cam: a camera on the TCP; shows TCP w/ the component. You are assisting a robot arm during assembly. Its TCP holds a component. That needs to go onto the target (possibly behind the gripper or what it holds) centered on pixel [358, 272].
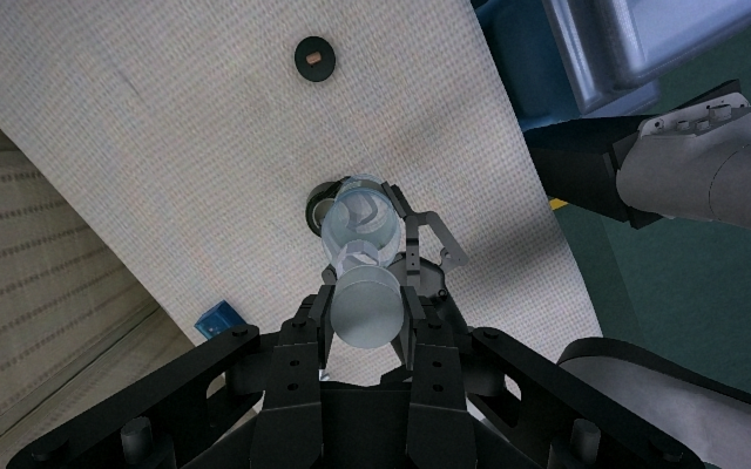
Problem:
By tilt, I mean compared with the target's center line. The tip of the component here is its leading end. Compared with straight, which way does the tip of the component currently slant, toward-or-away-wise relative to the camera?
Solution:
Away from the camera

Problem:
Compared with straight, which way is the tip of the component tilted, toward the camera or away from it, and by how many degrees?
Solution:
Away from the camera, 7°

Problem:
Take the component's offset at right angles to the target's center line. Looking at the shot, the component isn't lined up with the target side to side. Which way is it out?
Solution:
Right
